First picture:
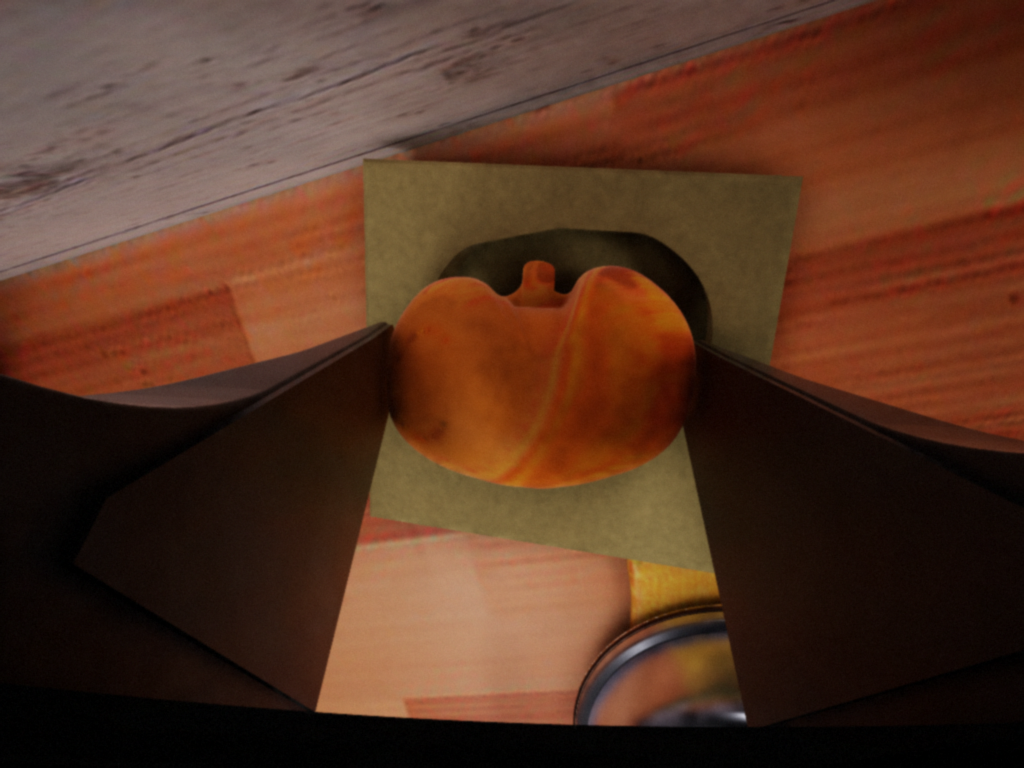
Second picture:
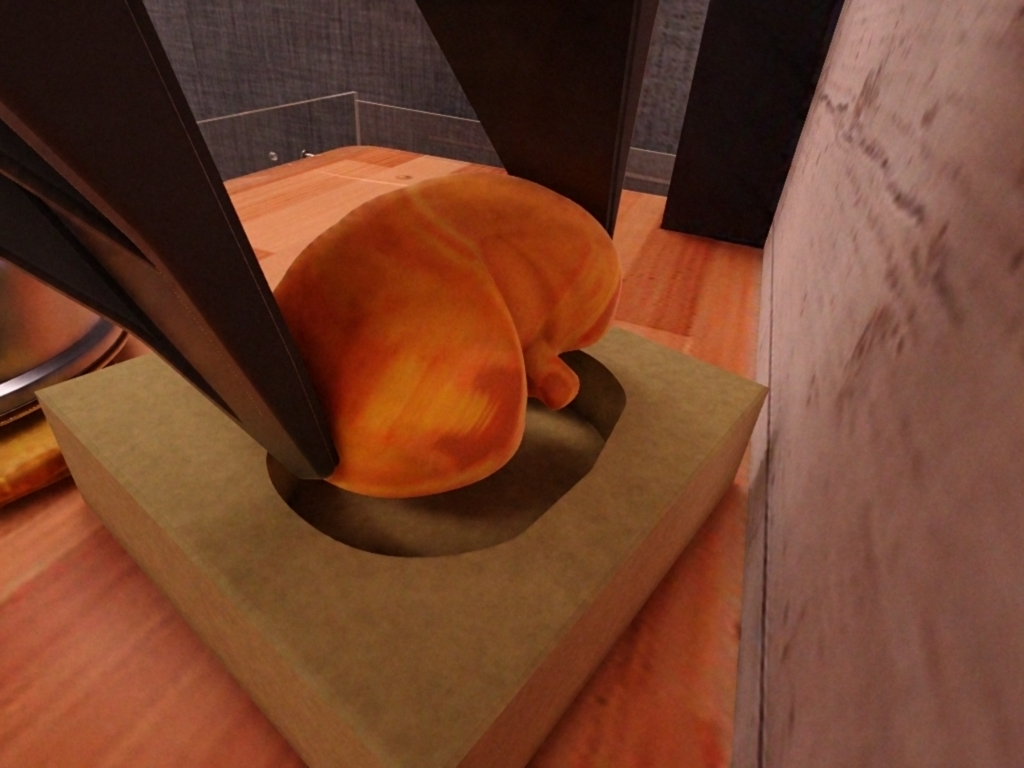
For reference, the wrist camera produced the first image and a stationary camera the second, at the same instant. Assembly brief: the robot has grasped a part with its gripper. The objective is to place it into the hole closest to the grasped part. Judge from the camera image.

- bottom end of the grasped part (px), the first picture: x=537, y=372
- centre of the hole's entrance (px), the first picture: x=561, y=339
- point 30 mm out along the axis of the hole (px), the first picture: x=537, y=373
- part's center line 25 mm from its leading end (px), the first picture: x=545, y=401
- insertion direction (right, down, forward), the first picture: [0.22, -0.27, 0.94]
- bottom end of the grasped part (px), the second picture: x=453, y=345
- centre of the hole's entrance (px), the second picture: x=462, y=409
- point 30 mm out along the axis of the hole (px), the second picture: x=468, y=241
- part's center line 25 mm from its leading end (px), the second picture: x=437, y=215
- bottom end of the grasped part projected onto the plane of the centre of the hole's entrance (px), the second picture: x=452, y=388
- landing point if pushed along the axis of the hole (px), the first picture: x=544, y=362
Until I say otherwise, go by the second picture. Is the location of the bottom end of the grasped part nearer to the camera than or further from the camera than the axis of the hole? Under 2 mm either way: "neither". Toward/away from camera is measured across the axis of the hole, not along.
further
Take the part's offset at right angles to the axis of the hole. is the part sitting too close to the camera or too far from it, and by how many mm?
too far from the camera, 6.5 mm
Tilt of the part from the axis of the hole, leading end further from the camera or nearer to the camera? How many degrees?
further, 13°
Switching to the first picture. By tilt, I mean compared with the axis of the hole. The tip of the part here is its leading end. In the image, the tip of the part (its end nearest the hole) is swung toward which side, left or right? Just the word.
left
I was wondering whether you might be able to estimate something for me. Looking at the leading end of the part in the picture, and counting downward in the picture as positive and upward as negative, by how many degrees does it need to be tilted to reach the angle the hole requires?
-3°
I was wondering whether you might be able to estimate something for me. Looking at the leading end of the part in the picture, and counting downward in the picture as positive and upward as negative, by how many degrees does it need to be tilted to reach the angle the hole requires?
-3°
